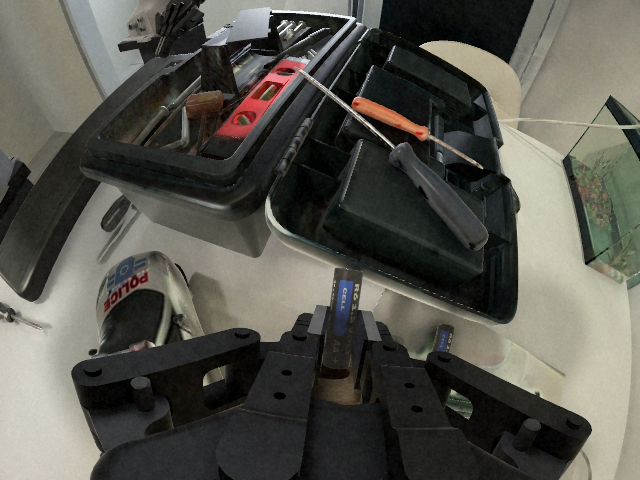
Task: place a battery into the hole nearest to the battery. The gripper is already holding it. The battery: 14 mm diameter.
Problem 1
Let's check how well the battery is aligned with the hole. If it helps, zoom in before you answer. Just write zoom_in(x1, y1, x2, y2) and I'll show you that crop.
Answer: zoom_in(280, 260, 410, 390)
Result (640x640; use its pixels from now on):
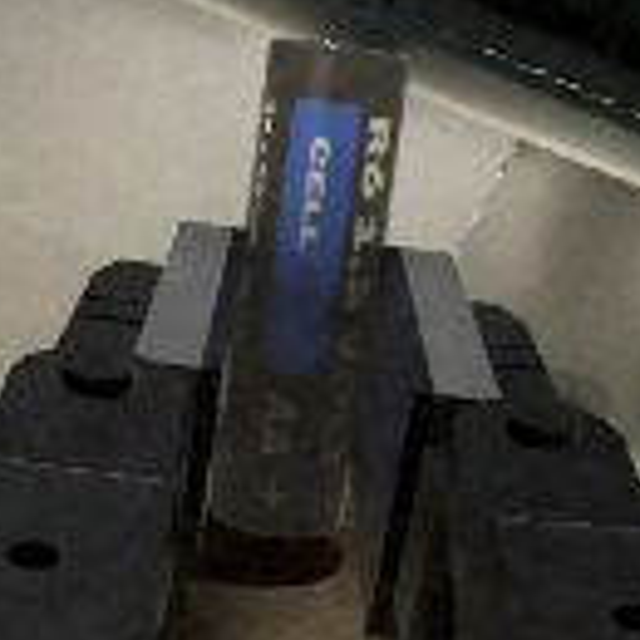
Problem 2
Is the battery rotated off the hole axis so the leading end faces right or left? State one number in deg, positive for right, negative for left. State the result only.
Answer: -1
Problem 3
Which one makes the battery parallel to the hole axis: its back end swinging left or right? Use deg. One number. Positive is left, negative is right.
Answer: 1
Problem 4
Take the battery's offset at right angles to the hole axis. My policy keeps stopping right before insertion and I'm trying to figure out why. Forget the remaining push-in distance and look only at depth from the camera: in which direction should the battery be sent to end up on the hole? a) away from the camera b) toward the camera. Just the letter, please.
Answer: b
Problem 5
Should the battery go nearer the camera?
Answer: Yes
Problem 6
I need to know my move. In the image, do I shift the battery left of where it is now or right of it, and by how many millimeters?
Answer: Left of it, 2 mm
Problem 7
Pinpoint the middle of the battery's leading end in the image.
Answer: (272, 522)
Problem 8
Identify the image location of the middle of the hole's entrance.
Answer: (245, 548)
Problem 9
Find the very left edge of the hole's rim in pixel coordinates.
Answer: (147, 535)
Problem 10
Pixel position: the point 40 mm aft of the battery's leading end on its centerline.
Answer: (328, 139)
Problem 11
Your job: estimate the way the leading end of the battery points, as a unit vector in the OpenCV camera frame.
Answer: [-0.13, 0.99, -0.09]
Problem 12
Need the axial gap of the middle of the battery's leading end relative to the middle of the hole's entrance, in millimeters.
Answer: 2 mm
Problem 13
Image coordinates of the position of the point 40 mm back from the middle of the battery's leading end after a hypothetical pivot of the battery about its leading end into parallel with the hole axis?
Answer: (319, 139)
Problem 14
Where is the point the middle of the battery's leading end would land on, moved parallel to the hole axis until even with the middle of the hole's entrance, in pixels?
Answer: (269, 540)
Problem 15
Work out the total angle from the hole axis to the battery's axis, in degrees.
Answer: 2 deg
